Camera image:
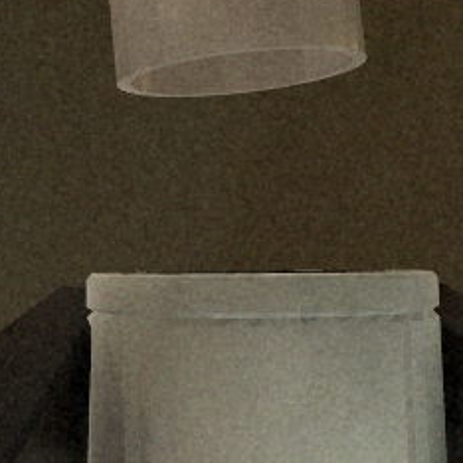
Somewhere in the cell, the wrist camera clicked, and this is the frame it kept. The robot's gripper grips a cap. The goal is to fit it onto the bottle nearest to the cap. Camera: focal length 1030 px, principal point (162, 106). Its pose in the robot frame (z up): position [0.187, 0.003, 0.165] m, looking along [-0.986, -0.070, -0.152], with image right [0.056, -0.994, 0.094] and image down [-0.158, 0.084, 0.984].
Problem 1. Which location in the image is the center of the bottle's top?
(241, 74)
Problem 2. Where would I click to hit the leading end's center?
(259, 271)
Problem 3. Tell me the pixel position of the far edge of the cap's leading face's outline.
(259, 270)
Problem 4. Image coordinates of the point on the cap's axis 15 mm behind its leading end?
(263, 437)
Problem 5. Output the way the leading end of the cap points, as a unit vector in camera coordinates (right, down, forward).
[-0.01, -0.99, 0.15]
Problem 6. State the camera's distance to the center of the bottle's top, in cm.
10.3 cm
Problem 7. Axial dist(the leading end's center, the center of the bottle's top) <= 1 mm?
No
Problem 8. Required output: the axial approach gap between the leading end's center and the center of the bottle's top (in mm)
19.4 mm
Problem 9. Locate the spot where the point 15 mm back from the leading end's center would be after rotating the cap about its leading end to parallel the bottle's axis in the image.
(277, 436)
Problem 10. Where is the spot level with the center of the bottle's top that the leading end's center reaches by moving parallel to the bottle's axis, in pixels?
(237, 69)
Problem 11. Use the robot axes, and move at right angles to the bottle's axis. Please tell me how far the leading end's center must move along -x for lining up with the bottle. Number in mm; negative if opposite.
2.8
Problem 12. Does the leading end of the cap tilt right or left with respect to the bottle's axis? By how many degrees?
Right, 5°
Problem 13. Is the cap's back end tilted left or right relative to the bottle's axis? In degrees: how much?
Left, 5°
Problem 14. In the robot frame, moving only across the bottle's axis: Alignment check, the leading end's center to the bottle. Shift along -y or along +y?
-y
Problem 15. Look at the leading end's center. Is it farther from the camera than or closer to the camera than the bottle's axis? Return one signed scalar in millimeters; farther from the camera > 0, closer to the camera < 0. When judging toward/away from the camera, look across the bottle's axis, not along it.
-2.9
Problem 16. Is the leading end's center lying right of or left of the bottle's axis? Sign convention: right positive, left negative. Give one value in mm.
-0.3
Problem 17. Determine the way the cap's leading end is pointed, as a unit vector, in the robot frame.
[0.01, -0.08, -1.00]
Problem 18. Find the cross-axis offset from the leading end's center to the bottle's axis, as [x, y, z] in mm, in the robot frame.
[-2.8, -0.7, 0.0]
